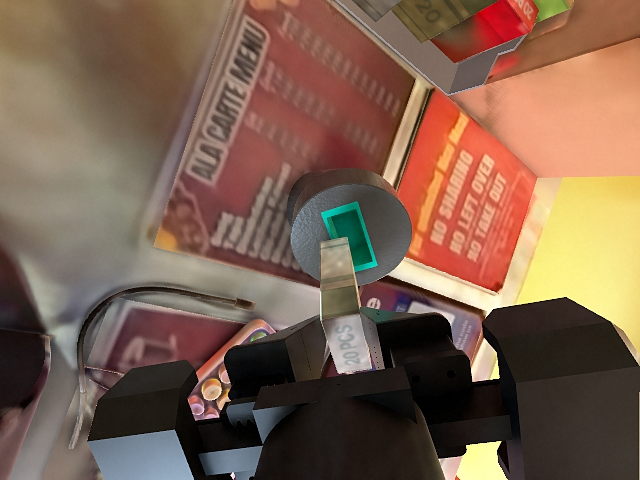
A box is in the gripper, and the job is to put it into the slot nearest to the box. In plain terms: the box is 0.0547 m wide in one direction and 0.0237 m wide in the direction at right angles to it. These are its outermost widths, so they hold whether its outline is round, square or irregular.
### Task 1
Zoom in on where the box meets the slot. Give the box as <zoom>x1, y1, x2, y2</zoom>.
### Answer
<zoom>230, 210, 440, 420</zoom>
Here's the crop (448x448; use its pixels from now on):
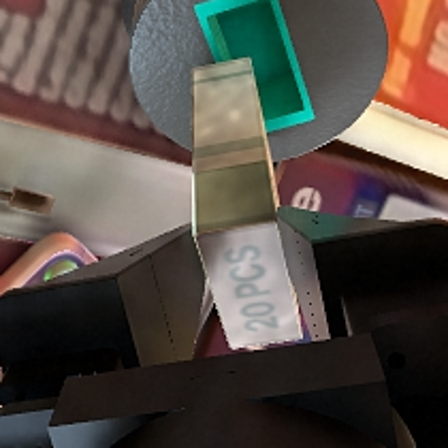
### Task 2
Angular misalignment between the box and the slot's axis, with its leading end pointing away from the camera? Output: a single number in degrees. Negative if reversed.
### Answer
0
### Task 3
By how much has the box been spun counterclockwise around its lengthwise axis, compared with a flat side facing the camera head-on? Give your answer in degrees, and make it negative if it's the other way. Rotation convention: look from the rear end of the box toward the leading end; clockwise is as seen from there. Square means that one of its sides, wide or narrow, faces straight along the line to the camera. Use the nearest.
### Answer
6
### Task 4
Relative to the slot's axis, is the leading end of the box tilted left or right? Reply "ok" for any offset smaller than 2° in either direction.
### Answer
ok
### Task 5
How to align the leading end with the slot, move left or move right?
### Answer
right
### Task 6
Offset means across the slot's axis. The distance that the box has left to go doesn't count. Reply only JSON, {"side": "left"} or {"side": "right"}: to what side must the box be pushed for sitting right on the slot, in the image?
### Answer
{"side": "right"}
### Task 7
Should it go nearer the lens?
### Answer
Yes
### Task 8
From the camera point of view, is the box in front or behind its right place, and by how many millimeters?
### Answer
Behind, 16.3 mm
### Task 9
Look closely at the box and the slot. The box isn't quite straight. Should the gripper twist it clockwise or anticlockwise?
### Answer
anticlockwise
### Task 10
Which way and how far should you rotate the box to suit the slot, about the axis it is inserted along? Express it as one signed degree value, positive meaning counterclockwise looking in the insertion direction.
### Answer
+7°
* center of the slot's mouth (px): [257, 65]
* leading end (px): [233, 117]
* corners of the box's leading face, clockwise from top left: [190, 68], [250, 56], [272, 161], [218, 170]
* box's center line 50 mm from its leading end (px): [242, 205]
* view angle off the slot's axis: 33°
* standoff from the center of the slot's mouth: 10.9 mm
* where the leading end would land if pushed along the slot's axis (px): [231, 101]
